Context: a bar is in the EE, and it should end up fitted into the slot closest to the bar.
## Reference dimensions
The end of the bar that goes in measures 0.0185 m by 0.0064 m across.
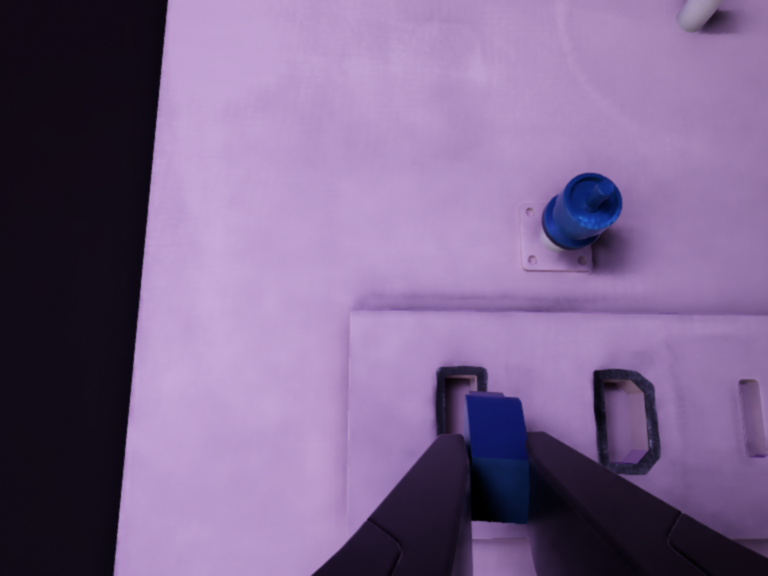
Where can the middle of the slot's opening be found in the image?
(461, 418)
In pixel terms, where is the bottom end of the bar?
(483, 439)
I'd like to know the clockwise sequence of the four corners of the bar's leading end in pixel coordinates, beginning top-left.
(468, 390), (503, 392), (497, 488), (463, 486)
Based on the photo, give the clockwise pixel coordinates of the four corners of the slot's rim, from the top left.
(444, 374), (477, 374), (480, 464), (445, 464)
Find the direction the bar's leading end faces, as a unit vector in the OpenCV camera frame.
[0.06, -0.06, 1.00]
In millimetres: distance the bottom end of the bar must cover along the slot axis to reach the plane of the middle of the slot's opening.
Unclear when looking along the axis: roughly 14 to 29 mm. A side view would help.
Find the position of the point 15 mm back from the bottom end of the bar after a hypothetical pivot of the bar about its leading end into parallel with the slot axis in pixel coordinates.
(500, 440)
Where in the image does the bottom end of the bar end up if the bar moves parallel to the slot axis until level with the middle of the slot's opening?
(466, 438)
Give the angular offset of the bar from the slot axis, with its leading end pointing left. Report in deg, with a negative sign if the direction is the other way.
-6
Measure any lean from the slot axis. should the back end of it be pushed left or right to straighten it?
right
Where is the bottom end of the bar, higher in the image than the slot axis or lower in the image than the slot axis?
Lower
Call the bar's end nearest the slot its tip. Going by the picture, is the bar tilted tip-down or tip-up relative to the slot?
tip-up
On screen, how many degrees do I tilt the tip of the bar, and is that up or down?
16°, down
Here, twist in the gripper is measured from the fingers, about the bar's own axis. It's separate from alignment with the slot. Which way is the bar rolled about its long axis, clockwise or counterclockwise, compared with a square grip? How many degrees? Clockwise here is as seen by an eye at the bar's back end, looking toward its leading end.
6 degrees clockwise
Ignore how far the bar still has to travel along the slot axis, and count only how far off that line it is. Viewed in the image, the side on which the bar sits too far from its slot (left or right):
Right
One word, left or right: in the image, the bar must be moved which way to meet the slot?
left
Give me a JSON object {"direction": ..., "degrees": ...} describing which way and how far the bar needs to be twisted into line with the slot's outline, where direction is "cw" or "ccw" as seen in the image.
{"direction": "ccw", "degrees": 3}
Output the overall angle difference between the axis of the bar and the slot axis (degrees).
17
